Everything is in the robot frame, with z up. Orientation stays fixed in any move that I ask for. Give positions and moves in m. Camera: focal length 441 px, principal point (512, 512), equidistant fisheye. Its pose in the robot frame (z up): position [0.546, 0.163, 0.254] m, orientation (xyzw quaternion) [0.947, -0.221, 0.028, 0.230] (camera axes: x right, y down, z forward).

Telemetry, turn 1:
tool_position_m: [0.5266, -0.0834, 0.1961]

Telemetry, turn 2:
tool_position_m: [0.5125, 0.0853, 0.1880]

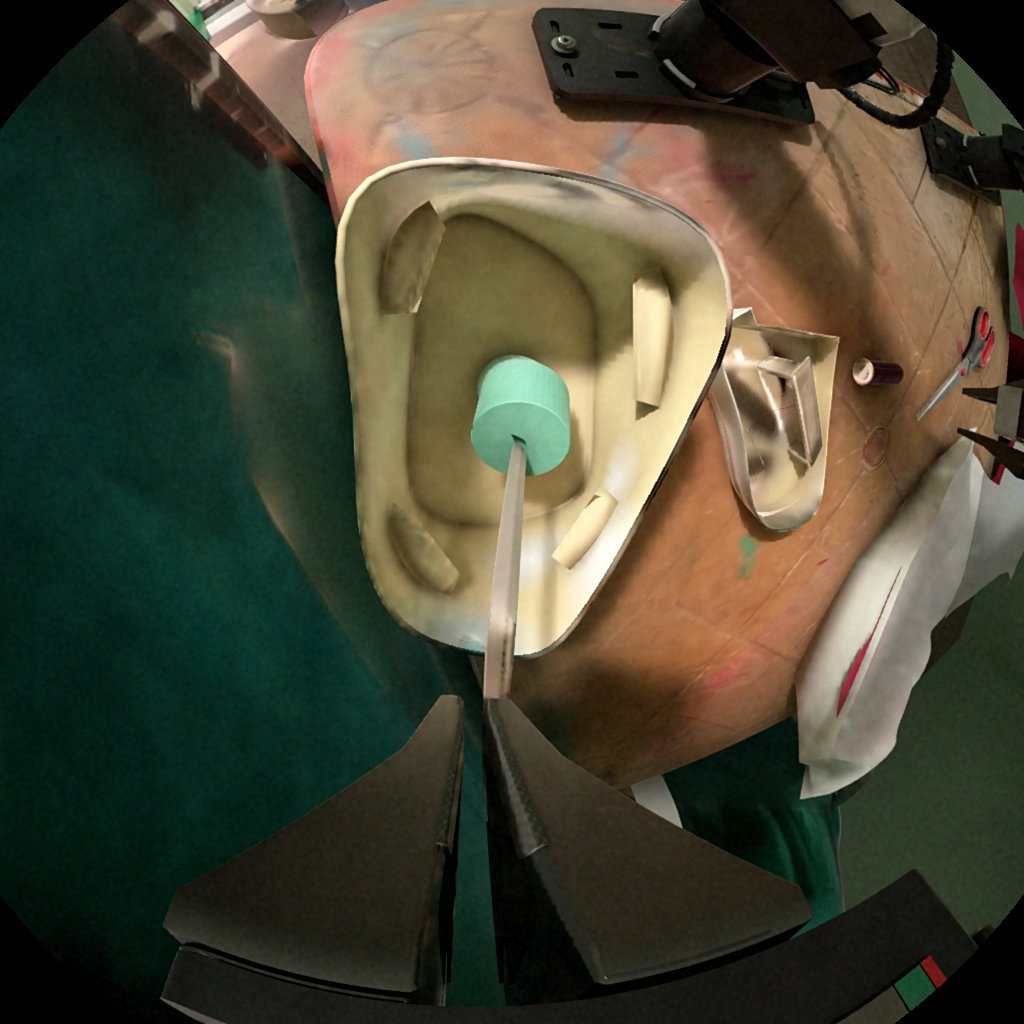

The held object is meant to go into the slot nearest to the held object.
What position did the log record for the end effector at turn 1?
[0.5266, -0.0834, 0.1961]

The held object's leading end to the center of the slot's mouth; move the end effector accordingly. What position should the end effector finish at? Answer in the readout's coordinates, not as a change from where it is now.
[0.5135, 0.0872, 0.1877]
